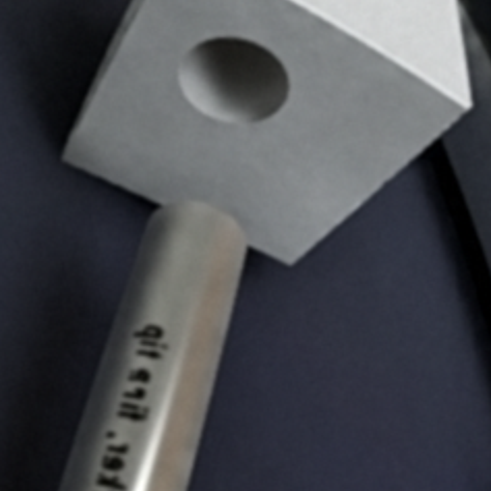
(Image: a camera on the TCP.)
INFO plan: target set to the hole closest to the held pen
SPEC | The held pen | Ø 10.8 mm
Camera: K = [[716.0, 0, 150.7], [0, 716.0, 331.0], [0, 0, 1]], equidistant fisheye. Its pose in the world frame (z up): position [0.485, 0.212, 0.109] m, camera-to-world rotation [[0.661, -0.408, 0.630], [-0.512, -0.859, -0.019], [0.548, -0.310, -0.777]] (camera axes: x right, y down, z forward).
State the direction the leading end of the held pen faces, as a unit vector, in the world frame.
[0.82, 0.58, 0.02]
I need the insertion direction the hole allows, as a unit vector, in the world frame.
[0.80, 0.60, 0.00]
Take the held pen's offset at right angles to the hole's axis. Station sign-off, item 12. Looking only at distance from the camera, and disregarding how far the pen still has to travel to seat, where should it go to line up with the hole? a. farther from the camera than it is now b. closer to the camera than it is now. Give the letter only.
b
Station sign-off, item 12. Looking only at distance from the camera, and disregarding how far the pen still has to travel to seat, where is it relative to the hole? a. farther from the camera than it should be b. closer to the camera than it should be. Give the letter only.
a
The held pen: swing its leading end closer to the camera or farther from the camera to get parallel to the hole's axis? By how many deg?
0°
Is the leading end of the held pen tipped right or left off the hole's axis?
right
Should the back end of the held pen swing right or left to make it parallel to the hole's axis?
right
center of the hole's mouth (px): (233, 82)
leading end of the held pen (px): (199, 229)
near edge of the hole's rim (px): (243, 38)
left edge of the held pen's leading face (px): (150, 216)
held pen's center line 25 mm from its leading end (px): (136, 442)
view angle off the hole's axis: 40°
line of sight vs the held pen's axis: 52°
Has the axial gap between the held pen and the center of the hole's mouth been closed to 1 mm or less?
no
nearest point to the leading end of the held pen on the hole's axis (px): (209, 183)
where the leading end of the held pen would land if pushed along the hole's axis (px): (223, 128)
